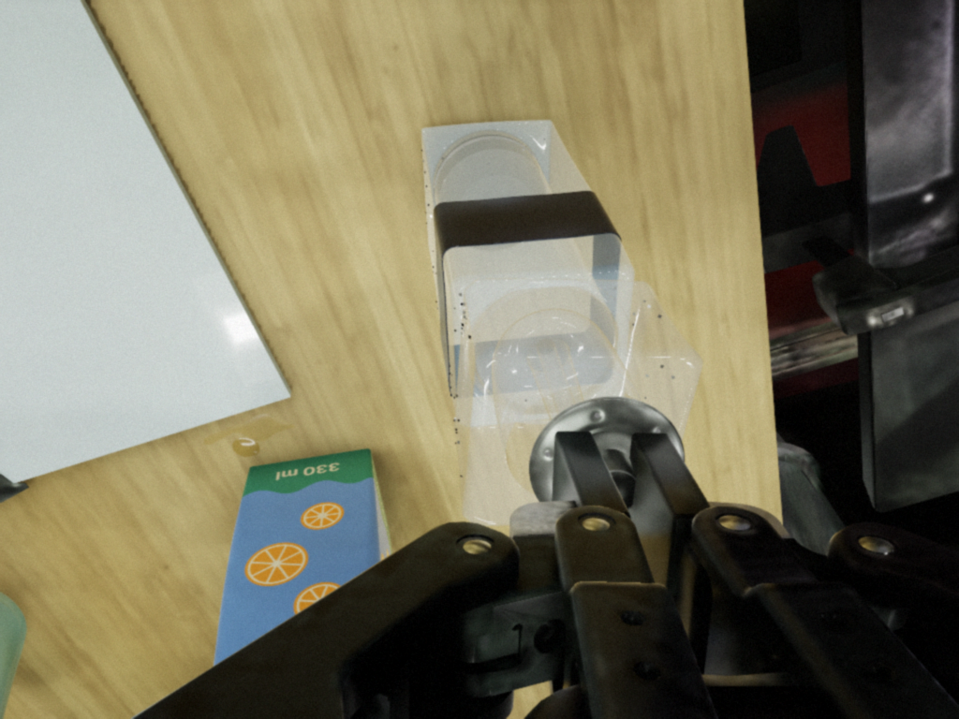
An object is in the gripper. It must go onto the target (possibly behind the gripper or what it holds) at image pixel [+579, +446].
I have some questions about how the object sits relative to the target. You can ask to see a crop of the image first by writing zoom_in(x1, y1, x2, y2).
zoom_in(340, 210, 770, 640)
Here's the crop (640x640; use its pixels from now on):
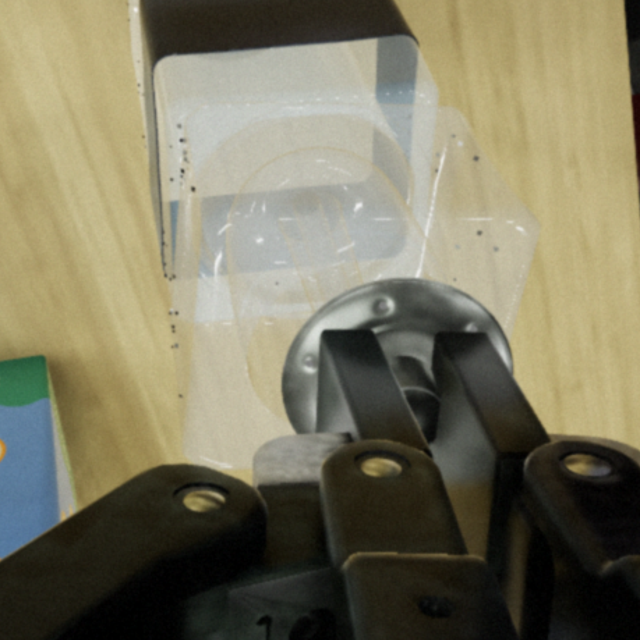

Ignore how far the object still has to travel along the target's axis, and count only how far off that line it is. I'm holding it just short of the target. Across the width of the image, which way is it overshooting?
To the right.

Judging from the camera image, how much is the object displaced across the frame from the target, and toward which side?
4 mm toward the right

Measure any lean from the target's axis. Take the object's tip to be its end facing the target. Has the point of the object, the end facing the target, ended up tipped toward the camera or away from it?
Away from it

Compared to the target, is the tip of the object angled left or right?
Right.

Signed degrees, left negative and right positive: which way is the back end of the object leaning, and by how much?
-2°
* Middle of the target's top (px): (356, 352)
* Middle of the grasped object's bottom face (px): (396, 379)
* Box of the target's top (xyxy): [183, 214, 548, 475]
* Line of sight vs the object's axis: 33°
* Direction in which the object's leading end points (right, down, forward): [-0.02, -0.41, 0.91]
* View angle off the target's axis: 41°
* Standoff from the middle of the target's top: 7 mm
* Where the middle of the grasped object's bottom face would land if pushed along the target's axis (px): (384, 347)
